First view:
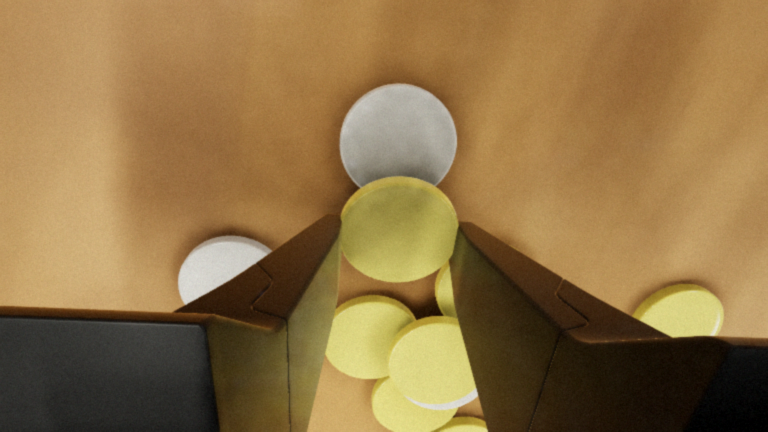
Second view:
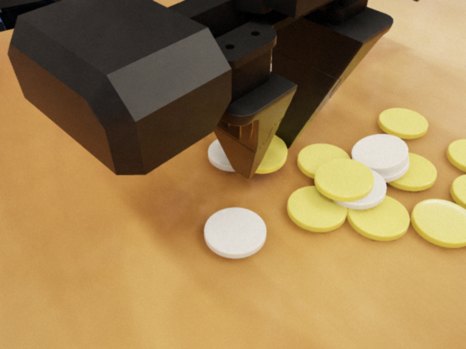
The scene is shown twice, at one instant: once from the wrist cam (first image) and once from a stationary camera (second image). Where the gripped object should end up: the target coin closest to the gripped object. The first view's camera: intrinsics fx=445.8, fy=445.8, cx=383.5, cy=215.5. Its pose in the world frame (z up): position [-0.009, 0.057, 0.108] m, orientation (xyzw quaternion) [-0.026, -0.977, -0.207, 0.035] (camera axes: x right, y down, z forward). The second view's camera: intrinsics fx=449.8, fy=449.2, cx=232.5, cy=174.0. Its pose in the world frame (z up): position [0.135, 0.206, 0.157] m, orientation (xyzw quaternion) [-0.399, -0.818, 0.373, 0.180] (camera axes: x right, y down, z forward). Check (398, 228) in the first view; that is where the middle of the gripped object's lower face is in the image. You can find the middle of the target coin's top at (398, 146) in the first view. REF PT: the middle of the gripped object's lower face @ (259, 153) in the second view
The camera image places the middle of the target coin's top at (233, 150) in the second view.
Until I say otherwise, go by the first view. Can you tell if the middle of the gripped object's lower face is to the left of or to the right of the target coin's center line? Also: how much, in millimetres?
left, 6 mm

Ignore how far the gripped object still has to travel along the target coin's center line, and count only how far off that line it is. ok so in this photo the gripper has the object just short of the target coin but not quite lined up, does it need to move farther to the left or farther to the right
farther to the right

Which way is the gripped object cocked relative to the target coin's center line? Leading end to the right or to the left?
right

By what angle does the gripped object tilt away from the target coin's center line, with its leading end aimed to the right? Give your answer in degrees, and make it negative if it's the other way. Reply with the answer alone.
+6

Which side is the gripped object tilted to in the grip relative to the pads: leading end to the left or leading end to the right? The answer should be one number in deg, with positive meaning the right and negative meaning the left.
+1

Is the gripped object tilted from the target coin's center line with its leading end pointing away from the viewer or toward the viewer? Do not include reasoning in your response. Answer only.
toward

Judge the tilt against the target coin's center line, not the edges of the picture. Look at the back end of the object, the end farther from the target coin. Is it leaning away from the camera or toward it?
Away

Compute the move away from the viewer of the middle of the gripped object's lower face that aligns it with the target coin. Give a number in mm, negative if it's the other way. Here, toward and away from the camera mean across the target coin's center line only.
-17

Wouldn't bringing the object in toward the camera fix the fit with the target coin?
Yes
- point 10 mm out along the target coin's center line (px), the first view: (403, 158)
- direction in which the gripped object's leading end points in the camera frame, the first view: [-0.01, -0.53, 0.85]
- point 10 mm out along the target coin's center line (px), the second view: (233, 135)
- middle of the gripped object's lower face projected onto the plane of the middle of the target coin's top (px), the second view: (258, 164)
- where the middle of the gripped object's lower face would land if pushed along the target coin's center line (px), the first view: (394, 215)

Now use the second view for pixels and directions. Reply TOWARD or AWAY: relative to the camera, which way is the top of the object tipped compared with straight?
TOWARD

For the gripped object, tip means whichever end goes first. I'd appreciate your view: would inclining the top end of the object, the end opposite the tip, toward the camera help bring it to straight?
No
